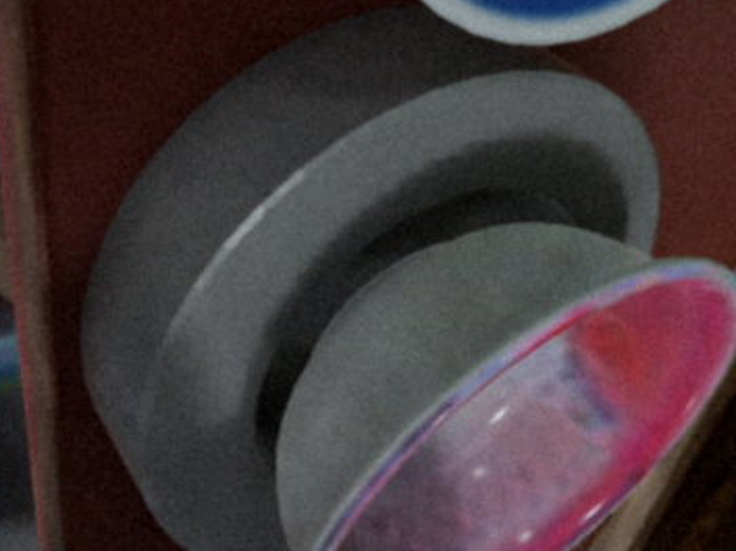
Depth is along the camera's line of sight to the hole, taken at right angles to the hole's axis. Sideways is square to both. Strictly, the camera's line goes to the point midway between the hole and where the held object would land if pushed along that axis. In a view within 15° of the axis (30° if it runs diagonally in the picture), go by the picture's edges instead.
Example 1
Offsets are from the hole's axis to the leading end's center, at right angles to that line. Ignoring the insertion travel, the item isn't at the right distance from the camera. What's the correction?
Move it farther from the camera.

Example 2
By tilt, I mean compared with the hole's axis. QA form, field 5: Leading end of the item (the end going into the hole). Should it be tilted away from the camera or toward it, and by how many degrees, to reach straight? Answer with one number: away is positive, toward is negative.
5.0°

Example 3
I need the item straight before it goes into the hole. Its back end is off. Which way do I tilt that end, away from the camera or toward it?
Toward the camera.
